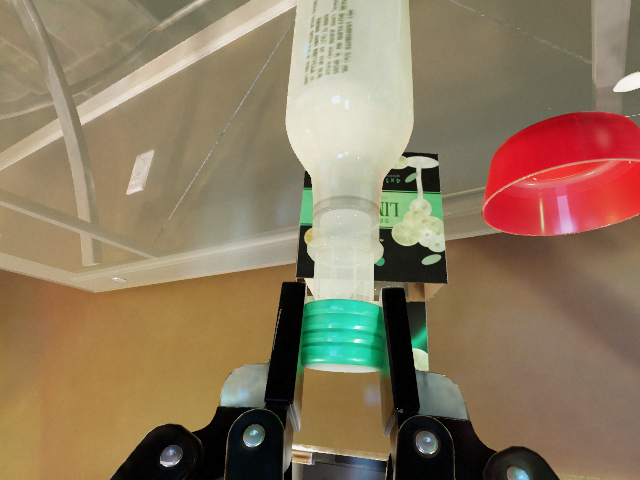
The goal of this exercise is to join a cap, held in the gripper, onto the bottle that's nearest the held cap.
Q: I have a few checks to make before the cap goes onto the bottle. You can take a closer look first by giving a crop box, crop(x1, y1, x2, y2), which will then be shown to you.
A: crop(270, 240, 420, 390)
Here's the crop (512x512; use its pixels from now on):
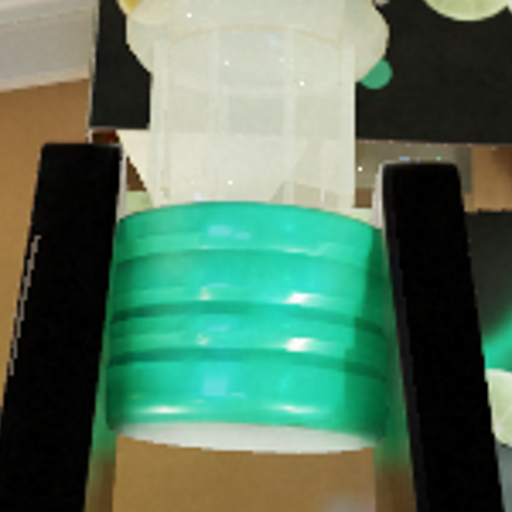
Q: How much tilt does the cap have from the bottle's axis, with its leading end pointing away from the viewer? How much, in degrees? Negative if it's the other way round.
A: 1
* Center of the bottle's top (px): (250,201)
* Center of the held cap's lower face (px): (249,234)
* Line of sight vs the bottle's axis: 76°
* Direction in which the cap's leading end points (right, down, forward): [0.06, -0.92, 0.39]
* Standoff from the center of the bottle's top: 3.9 mm
